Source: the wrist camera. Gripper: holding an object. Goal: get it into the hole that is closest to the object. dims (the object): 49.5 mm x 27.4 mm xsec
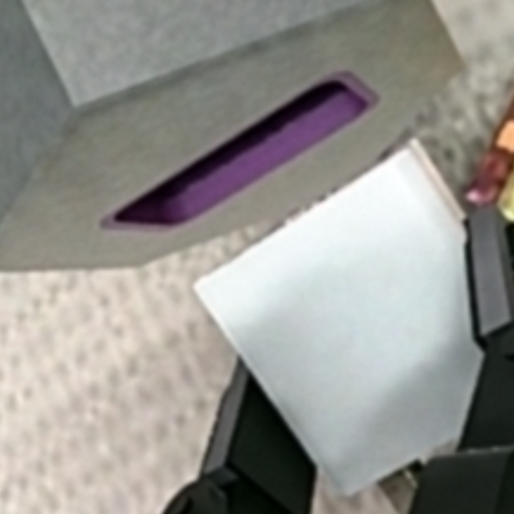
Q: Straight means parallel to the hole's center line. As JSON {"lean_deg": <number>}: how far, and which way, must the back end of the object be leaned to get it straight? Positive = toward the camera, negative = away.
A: {"lean_deg": 14}
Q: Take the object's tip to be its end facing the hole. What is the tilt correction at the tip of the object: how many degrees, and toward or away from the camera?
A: 14° away from the camera
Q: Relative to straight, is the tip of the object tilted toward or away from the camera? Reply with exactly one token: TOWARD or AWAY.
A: TOWARD
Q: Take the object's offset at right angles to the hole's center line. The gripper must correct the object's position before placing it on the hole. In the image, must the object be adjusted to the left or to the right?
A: To the left
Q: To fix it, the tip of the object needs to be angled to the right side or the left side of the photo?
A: It needs to be angled to the right side.
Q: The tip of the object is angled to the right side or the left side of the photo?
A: It is angled to the left side.
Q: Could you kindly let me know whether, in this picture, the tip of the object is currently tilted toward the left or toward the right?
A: The tip is tilted toward the left.
